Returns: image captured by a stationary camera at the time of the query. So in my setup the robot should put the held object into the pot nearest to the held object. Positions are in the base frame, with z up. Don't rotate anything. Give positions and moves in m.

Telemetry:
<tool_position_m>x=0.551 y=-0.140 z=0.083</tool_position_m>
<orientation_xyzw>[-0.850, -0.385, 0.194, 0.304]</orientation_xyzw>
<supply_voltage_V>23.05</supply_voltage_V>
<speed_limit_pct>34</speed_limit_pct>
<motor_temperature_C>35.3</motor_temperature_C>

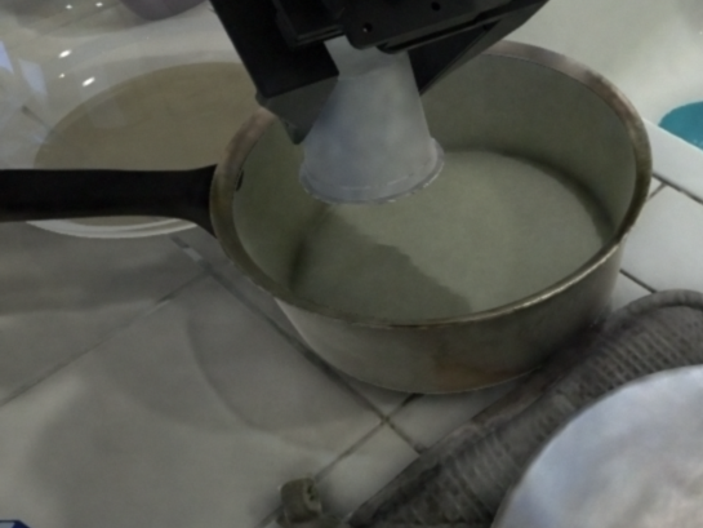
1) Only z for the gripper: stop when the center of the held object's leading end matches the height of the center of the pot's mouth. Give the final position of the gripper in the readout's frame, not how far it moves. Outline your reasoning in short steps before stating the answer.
Now at x=0.551 y=-0.140 z=0.083
Move by x=0.000 y=0.000 z=-0.005
x: 0.551 + 0.000 = 0.551
y: -0.140 + 0.000 = -0.140
z: 0.083 - 0.005 = 0.078
So: x=0.551 y=-0.140 z=0.078
